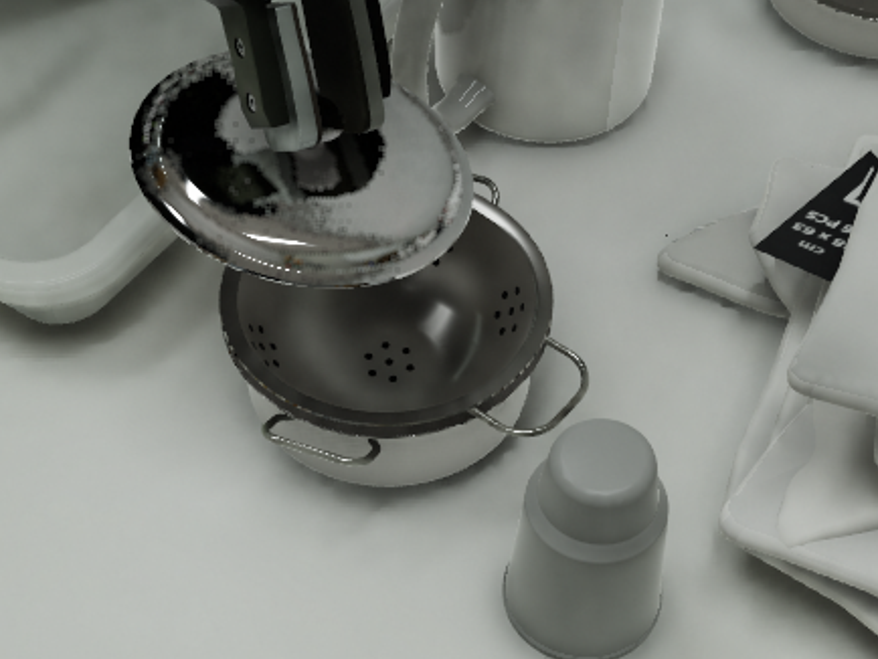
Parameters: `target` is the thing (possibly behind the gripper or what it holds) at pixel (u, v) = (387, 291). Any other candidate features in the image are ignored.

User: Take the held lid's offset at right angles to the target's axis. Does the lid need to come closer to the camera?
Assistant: Yes.
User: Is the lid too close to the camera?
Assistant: No.
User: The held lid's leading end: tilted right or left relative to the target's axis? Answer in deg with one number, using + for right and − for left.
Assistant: -12
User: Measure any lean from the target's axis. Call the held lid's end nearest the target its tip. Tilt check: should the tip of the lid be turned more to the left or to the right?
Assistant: right
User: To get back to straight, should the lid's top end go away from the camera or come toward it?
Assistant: Toward
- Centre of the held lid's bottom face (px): (305, 163)
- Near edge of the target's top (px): (397, 426)
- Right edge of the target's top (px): (553, 283)
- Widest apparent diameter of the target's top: 335 px
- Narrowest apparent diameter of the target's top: 250 px
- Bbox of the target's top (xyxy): [218, 173, 552, 425]
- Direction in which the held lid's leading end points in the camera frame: [-0.24, 0.60, 0.77]
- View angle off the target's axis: 42°
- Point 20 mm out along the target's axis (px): (385, 245)
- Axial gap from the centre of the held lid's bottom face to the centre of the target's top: 42 mm
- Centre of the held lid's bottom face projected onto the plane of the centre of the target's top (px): (314, 264)
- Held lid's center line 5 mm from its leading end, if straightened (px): (304, 150)
